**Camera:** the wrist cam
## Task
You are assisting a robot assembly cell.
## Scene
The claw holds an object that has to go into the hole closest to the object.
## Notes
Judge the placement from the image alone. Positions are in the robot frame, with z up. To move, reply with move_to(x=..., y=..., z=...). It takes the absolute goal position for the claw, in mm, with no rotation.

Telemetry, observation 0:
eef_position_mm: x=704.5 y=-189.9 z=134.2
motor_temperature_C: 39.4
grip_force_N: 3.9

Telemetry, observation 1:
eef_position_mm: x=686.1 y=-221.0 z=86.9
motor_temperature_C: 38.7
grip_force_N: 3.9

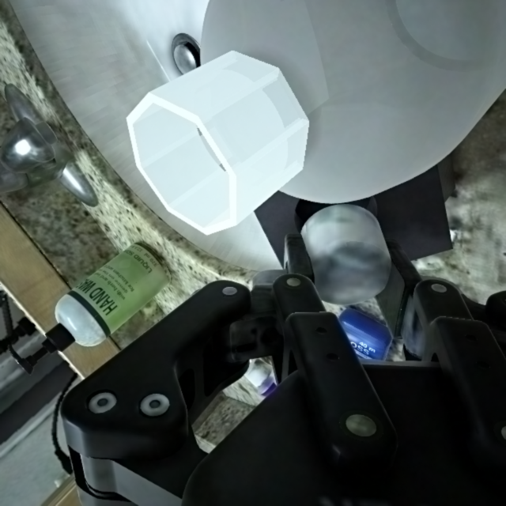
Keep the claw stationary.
move_to(x=686.1, y=-221.0, z=86.9)
